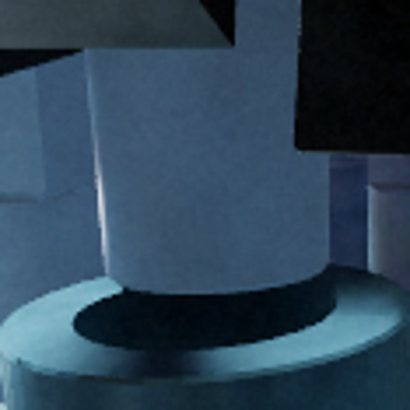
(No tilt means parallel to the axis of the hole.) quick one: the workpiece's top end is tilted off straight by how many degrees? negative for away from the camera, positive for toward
-2°
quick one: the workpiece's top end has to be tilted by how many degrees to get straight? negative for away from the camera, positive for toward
+2°
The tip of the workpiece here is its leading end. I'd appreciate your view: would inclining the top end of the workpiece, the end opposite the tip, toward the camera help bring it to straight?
Yes
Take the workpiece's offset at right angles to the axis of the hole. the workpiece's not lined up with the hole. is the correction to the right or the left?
to the left
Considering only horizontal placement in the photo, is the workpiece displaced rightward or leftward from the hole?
It's displaced rightward.
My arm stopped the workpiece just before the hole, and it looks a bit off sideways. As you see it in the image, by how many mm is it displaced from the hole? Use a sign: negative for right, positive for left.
-2.2 mm
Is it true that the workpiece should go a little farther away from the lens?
No
